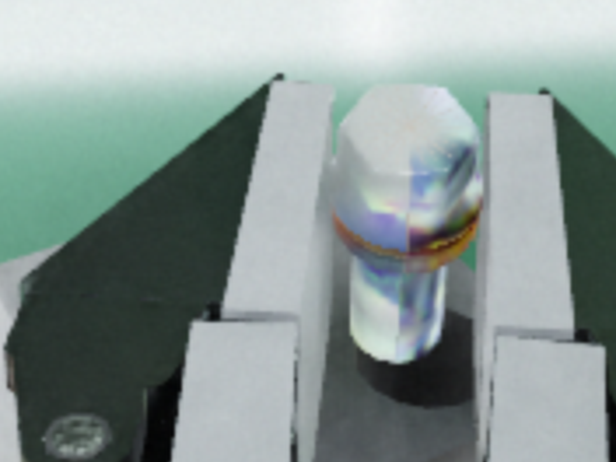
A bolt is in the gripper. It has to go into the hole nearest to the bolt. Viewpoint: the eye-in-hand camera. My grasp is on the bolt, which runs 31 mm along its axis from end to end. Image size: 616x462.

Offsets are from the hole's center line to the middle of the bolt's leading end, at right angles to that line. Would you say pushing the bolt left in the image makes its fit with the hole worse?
Yes

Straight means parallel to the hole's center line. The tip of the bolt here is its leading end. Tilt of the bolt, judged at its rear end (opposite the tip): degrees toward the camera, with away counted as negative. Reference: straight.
13°

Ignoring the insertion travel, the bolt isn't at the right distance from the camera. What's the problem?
It's too far from the camera.

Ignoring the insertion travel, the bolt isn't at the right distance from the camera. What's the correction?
Bring it closer to the camera.
